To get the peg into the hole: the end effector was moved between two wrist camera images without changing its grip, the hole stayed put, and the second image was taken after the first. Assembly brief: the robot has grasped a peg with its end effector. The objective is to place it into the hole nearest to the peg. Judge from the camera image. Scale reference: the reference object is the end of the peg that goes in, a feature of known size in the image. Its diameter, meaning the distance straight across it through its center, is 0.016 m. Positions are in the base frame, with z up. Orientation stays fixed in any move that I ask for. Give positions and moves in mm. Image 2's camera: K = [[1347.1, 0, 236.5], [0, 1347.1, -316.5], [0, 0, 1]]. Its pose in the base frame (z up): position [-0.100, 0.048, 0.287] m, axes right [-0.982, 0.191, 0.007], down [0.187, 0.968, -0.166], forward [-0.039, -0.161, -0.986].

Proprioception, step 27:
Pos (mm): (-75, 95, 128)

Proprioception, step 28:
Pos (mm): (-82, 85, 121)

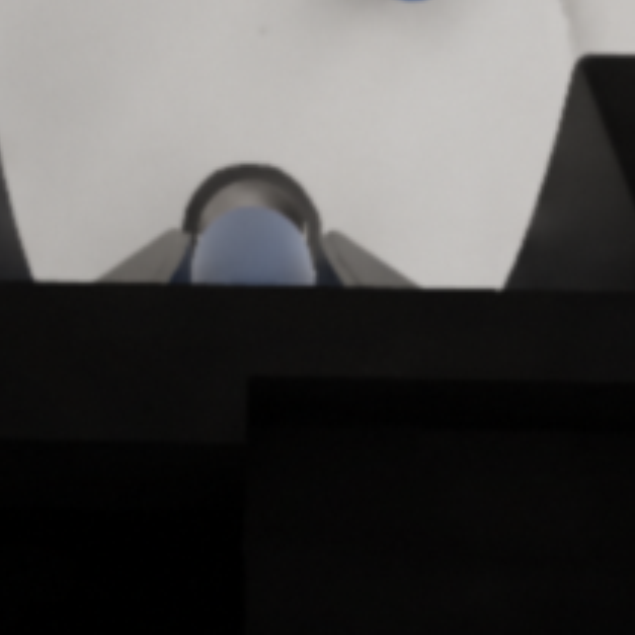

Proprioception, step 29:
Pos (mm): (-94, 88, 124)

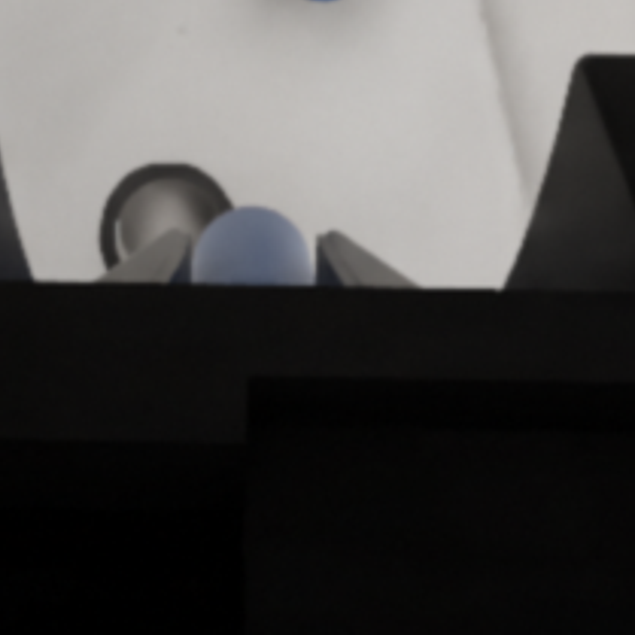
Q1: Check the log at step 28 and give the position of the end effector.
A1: (-82, 85, 121)
